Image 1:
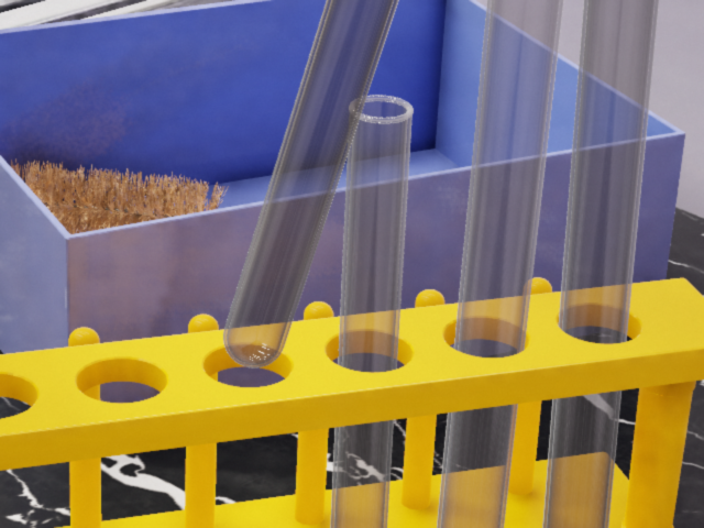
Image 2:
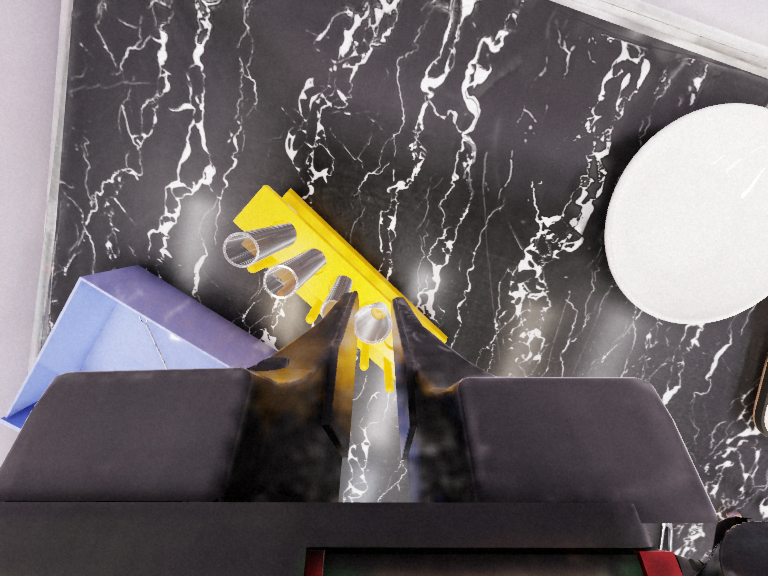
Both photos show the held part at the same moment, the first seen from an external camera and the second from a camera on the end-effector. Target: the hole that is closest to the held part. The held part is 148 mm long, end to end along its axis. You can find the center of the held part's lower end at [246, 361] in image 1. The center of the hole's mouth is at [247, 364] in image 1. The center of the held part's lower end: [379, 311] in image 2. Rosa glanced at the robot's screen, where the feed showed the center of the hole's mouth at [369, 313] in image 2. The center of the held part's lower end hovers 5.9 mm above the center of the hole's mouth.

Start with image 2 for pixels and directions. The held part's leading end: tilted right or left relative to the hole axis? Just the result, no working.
Right
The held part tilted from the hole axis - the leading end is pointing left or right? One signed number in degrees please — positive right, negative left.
2
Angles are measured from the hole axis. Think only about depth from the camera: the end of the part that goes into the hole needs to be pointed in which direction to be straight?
Toward the camera
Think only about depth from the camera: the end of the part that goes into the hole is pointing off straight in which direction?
Away from the camera
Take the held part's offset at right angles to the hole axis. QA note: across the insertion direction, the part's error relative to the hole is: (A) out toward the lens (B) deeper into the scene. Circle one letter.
A
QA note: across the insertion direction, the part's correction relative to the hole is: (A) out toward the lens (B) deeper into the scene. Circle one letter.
B
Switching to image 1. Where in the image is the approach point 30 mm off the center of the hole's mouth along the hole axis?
[251, 256]
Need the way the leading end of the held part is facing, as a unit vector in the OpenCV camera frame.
[-0.28, 0.82, 0.51]
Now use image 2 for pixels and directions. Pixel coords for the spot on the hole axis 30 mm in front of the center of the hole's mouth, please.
[369, 325]
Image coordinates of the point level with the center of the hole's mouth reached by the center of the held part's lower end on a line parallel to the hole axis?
[379, 309]
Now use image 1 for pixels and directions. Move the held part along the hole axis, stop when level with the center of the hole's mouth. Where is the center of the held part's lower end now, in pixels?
[245, 382]
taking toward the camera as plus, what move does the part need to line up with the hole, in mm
-9.0 mm
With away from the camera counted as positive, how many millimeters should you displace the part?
9.0 mm
